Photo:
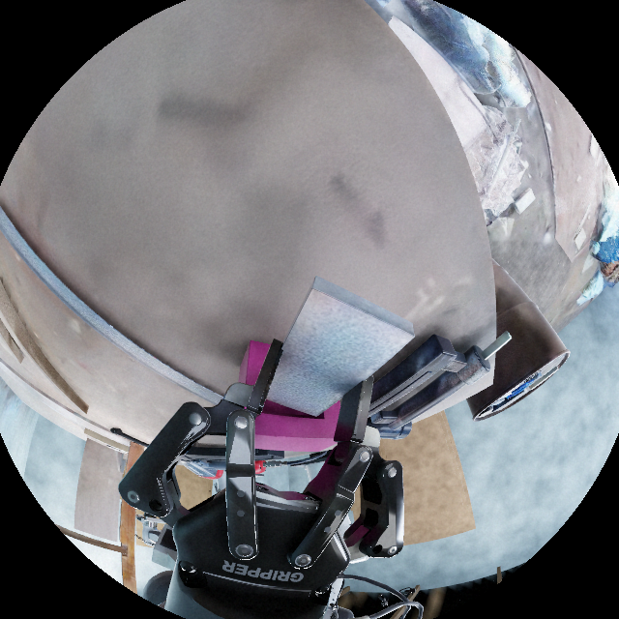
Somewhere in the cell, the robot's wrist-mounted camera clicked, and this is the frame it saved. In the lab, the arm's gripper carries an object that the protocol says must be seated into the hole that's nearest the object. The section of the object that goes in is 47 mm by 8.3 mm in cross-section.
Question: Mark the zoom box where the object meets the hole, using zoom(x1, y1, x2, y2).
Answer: zoom(200, 250, 430, 480)
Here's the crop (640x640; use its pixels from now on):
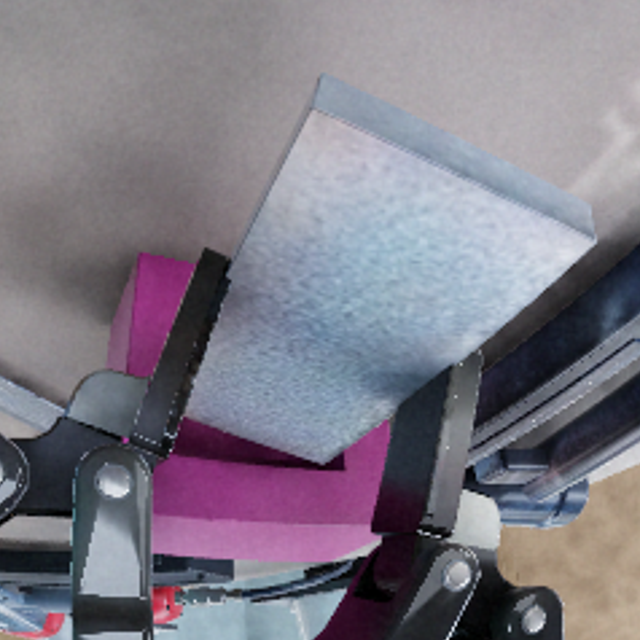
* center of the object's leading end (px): [246, 425]
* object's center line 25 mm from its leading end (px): [277, 391]
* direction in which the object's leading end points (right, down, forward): [-0.36, 0.64, 0.67]
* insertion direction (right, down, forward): [-0.41, 0.68, 0.61]
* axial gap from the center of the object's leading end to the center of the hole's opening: 7 mm
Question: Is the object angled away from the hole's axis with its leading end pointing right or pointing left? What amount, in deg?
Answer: 3 degrees right
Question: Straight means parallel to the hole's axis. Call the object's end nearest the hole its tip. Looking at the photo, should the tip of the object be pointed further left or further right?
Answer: It should be pointed further left.
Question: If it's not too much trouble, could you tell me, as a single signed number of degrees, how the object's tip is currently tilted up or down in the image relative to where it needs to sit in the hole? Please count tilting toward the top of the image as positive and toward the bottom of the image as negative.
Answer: +4°
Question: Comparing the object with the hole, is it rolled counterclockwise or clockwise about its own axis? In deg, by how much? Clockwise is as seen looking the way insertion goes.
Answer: 14 degrees clockwise
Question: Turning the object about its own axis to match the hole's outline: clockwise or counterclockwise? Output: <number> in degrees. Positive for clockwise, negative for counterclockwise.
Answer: -14
